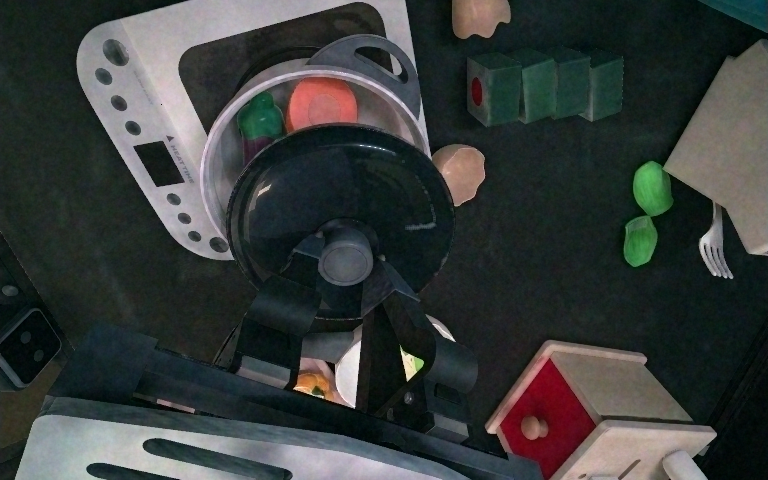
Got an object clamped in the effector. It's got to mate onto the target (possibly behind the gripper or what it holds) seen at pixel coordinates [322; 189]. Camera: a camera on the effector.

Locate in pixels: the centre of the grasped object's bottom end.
(343, 229)
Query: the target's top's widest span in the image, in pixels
233
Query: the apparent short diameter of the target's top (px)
210
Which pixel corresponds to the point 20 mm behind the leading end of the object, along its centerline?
(344, 252)
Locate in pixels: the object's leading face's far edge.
(362, 310)
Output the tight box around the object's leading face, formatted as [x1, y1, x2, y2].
[228, 121, 452, 312]
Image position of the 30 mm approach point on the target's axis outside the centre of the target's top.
(329, 218)
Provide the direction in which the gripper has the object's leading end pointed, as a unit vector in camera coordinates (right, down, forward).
[-0.09, -0.56, 0.83]
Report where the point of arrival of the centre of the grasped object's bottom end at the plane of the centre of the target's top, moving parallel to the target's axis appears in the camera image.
(341, 220)
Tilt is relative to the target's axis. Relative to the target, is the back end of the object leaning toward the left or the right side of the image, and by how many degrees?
Toward the left side, 6.8 degrees
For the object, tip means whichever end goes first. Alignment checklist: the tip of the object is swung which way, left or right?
right
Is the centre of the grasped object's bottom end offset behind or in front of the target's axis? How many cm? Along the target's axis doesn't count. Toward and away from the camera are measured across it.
2.07 cm behind
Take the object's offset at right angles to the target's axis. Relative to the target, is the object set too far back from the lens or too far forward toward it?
Too far back from the lens, 20.7 mm.
